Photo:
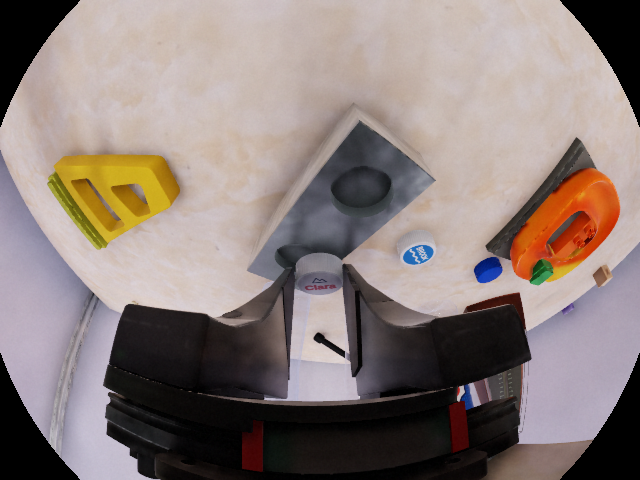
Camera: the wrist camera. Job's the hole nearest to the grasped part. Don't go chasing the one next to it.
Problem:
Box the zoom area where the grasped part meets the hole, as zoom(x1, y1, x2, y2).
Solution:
zoom(240, 170, 390, 320)
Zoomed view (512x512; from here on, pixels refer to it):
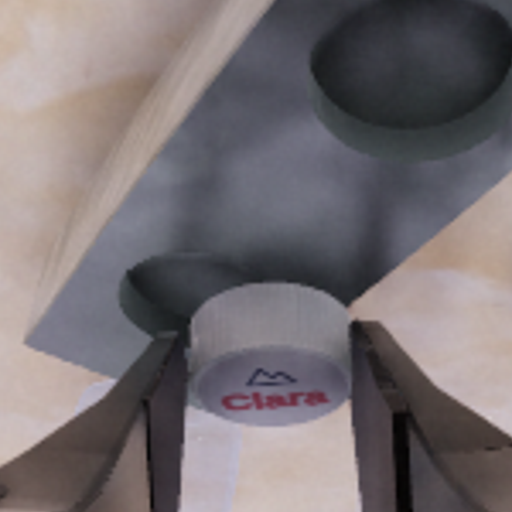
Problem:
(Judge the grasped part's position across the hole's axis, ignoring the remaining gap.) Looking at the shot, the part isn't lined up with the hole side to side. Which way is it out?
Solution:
Right
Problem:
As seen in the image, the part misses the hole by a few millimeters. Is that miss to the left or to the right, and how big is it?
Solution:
To the right, 14.3 mm
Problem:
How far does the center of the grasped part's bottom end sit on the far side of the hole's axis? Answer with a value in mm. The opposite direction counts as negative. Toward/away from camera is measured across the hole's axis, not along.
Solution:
+0.9
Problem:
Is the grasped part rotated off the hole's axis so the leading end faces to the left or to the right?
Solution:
left
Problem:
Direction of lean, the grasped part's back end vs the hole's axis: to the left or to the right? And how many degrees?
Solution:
right, 3.8°
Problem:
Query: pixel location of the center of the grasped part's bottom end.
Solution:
[271, 332]
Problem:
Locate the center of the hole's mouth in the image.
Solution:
[198, 304]
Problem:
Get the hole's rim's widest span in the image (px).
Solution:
163 px
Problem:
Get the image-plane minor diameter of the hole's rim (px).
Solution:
96 px
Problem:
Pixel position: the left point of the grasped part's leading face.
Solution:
[190, 329]
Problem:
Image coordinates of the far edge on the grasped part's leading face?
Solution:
[265, 374]
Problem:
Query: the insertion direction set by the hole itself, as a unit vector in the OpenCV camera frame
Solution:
[0.04, -0.75, 0.66]
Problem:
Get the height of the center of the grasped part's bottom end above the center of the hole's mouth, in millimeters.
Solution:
4.1 mm
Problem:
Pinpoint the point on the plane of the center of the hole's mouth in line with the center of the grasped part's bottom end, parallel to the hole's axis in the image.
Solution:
[272, 314]
